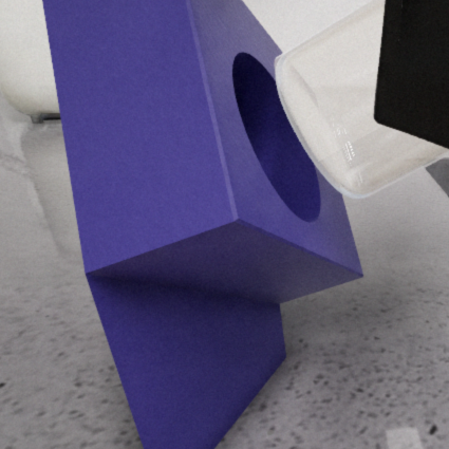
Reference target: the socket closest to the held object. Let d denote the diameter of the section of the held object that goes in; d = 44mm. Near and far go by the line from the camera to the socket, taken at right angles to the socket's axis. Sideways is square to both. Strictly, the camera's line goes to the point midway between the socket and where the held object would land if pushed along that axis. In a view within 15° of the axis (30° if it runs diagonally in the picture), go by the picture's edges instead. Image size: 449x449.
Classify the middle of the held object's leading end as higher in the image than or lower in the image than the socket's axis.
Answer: Lower

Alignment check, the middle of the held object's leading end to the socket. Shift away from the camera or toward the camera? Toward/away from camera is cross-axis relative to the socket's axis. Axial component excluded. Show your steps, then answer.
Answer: Leading end at (314, 136), socket at (282, 141)
Gap along the axis ≈ 5.9 mm
Pushed straight in, it lands at (295, 143)
Its miss has a component of 10.8 px away from the camera
Scale that way ≈ 1.04 px/mm
Offset = 10.8 / 1.04 = 10.4 mm
=> Toward

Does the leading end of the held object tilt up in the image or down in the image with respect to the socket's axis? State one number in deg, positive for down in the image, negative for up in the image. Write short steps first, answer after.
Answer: Leading end at (314, 136)
10 mm back along its center line: (344, 119)
If it were straight, that would be at (346, 124)
The difference has a component of 5.4 px up in the image
At about 3.75 px/mm, that's 5.4 / 3.75 = 1.4 mm
Its rear end leans asin(1.4 / 10) = 8° that way, so its leading end points down in the image
=> 8

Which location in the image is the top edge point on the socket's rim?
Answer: (244, 52)

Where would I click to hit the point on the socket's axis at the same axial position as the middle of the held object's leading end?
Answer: (303, 133)

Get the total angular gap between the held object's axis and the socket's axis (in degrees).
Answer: 8°
